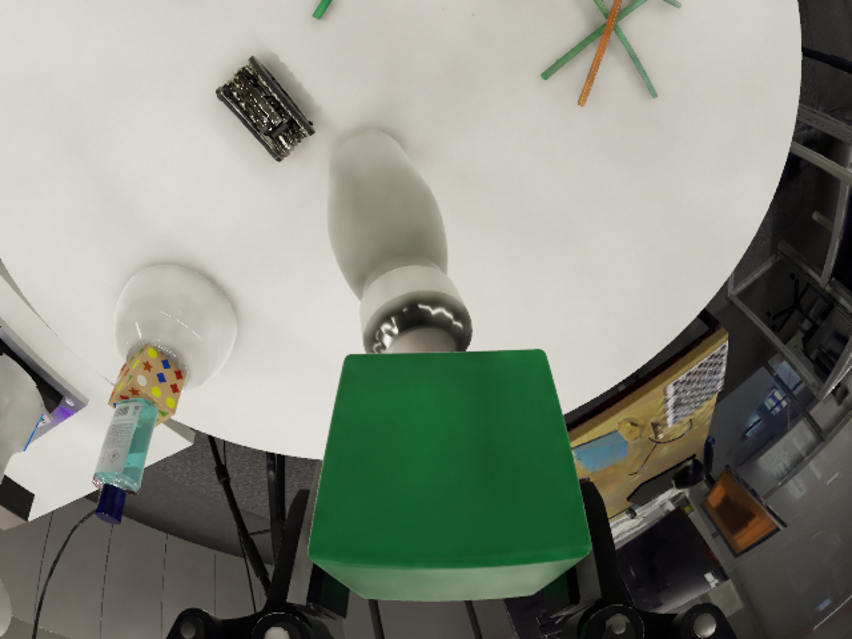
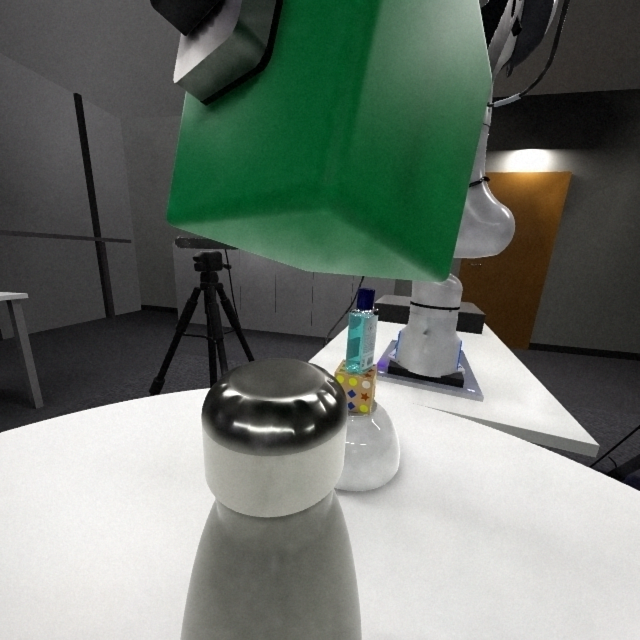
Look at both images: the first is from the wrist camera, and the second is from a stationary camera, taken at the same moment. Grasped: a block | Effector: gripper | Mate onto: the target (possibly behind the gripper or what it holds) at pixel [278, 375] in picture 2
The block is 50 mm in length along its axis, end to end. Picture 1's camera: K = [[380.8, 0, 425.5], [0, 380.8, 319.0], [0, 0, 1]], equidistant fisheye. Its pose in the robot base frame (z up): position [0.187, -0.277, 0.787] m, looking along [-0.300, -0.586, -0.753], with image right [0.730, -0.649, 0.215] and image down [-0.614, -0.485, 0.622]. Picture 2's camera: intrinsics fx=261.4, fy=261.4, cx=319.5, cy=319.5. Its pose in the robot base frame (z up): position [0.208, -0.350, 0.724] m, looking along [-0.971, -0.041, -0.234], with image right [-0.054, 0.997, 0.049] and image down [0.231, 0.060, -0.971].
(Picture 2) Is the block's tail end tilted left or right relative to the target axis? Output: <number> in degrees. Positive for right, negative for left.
+9

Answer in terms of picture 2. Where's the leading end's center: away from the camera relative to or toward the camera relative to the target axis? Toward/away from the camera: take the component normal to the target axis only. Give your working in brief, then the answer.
Picture 2: leading end at (311, 256), target at (278, 375)
Picture 1: leading end at (445, 409), target at (423, 353)
Let g be the gap along the axis, d the offset away from picture 2's camera, and s the offset to the right in picture 2
s ≈ 8.0 mm
In picture 2 it looks 27.8 mm out along the axis: 0.9 g + 0.43 d - 0.02 s = 27.8
In picture 1 it looks 1.5 mm across the axis (right is positive): -0.78 d - 0.62 s = 1.5
Solving: g = 35.0 mm, d = -8.3 mm
Answer: toward

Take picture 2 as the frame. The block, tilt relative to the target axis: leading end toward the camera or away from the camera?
toward
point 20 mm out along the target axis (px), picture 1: (435, 395)
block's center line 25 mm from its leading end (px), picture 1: (447, 490)
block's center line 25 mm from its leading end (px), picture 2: (332, 150)
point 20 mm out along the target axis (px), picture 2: (279, 309)
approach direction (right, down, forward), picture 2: [-0.05, 0.97, 0.23]
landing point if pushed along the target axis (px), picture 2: (306, 388)
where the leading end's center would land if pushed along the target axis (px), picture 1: (420, 330)
